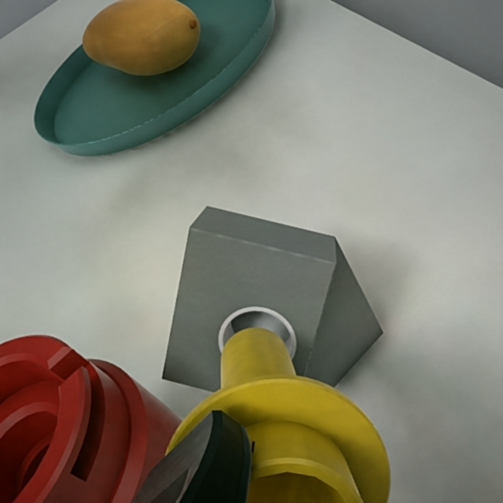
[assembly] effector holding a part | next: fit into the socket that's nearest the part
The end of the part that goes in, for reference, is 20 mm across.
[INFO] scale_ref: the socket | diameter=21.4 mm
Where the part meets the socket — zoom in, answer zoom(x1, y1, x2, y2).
zoom(110, 213, 400, 503)
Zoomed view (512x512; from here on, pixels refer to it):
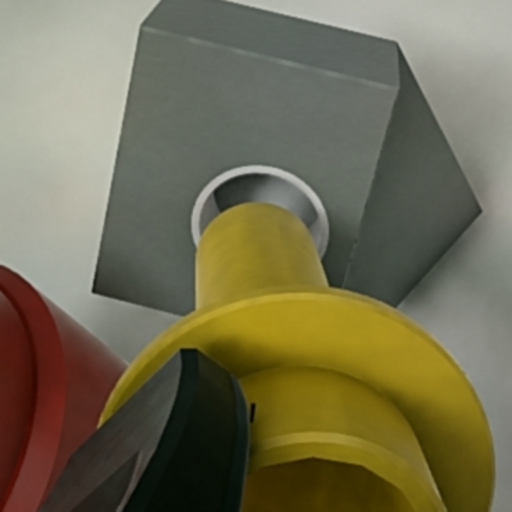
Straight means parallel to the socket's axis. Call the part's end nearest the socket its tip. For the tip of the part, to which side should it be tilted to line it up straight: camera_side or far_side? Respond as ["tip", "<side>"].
["tip", "camera_side"]
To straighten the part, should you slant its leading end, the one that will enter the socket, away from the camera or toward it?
toward
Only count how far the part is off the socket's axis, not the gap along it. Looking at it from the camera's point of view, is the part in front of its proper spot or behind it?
behind
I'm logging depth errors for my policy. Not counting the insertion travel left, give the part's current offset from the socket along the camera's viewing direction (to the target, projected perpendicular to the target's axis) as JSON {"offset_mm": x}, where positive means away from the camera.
{"offset_mm": 0.9}
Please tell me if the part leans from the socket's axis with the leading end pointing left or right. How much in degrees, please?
8° left
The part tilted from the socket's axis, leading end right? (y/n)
No
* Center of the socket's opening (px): [259, 229]
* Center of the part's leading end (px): [255, 258]
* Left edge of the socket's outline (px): [199, 214]
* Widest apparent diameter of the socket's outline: 123 px
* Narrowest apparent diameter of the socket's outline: 109 px
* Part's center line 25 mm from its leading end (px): [266, 322]
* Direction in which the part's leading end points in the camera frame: [-0.05, -0.17, 0.98]
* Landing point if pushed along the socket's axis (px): [261, 234]
